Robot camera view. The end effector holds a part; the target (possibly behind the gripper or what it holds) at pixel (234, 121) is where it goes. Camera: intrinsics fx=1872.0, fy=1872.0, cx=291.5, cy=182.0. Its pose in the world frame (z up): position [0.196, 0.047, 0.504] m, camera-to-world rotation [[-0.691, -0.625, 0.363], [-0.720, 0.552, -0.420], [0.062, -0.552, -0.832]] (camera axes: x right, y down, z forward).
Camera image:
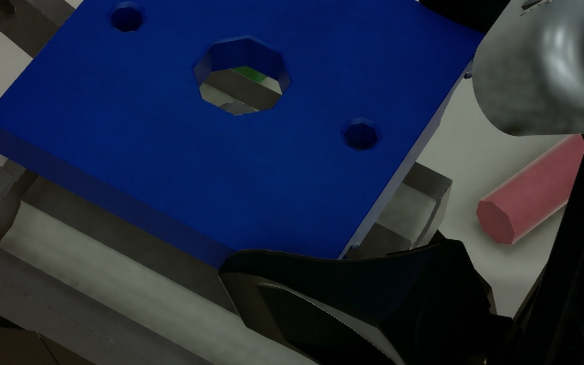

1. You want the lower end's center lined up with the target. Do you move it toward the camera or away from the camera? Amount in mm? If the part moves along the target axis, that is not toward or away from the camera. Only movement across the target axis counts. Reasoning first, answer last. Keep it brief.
Lower end at (239,104), target at (234,121)
Gap along the axis ≈ 2.2 mm
Pushed straight on, it lands at (239,110)
Its miss has a component of 11.9 px away from the camera
Scale that way ≈ 3.28 px/mm
Offset = 11.9 / 3.28 = 3.6 mm
Answer: Toward, 3.6 mm
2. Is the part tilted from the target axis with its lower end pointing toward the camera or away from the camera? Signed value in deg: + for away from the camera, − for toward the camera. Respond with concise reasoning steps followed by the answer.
If it were straight, the part would be seen about 36° from end-on
It's seen about 37° from end-on
Its rear end leans 37 - 36 = 1° away from the camera, so its lower end points toward the camera
Answer: -1
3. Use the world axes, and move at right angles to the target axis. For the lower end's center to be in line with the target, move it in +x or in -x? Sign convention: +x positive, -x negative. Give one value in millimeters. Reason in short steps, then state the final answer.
Move right ≈ -1.0 mm, along [-0.72, -0.70, 0.00]
Move away from the camera ≈ -3.6 mm, along [0.70, -0.72, 0.00]
x: -1.0 × -0.72 + -3.6 × 0.7 = -1.8 mm
Answer: -1.8
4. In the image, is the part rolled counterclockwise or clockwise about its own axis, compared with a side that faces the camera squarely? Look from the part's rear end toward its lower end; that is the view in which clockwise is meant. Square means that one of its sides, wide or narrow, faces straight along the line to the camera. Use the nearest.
Clockwise
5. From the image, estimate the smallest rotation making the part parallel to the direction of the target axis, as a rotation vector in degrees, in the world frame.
[-1, 0, 0]
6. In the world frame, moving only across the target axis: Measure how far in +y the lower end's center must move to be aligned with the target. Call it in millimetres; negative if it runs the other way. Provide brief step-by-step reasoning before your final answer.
Move right ≈ -1.0 mm, along [-0.72, -0.70, 0.00]
Move away from the camera ≈ -3.6 mm, along [0.70, -0.72, 0.00]
y: -1.0 × -0.7 + -3.6 × -0.72 = 3.3 mm
Answer: 3.3
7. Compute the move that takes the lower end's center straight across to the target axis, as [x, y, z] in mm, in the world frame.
[-1.8, 3.3, 0.0]
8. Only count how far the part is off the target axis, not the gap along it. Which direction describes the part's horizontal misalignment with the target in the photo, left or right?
Right
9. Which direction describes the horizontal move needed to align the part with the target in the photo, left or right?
Left
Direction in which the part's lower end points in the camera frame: [-0.07, 0.56, 0.83]
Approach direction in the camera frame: [-0.06, 0.55, 0.83]
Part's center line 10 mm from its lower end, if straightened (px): (241,80)
